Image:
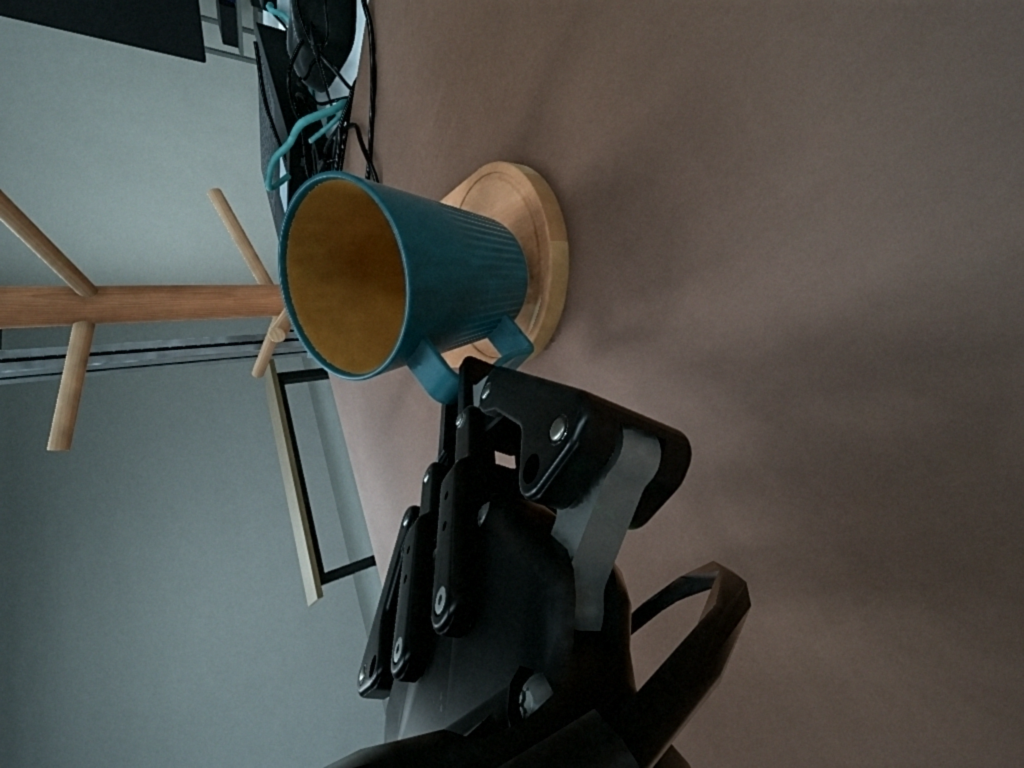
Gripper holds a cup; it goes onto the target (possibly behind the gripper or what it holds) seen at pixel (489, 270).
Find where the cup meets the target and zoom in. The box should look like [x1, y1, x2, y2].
[140, 0, 740, 600]
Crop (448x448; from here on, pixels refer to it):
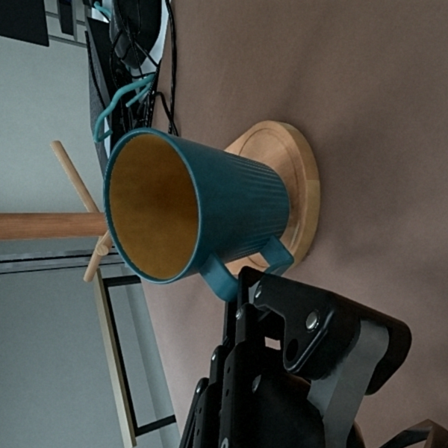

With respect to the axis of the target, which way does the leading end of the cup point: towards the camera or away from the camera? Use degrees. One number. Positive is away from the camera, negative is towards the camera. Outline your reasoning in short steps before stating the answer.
If it were straight, the cup would be seen about 60° from end-on
It's seen about 36° from end-on
Its tail end leans 60 - 36 = 24° towards the camera, so its leading end points away from the camera
Answer: 24

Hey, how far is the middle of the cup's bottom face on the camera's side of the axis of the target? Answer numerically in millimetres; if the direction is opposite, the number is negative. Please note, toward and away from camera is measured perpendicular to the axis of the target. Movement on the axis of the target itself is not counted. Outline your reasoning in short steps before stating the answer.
Leading end at x=253, y=208, target at x=261, y=201
Gap along the axis ≈ 26.0 mm
Pushed straight on, it lands at x=280, y=208
Its miss has a component of 19.1 px towards the camera
Scale that way ≈ 0.62 px/mm
Offset = 19.1 / 0.62 = 30.8 mm
Answer: 30.8

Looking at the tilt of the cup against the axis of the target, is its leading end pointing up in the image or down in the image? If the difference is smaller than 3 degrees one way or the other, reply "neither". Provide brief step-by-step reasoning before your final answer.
Leading end at x=253, y=208
50 mm back along its center line: x=208, y=209
If it were straight, that would be at x=192, y=208
The difference has a component of 0.5 px down in the image
At about 1.51 px/mm, that's 0.5 / 1.51 = 0.3 mm
Its tail end leans asin(0.3 / 50) = 0° that way
Answer: neither
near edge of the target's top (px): x=303, y=201
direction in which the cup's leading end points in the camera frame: [0.52, -0.22, 0.82]
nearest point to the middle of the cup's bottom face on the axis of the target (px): x=235, y=201
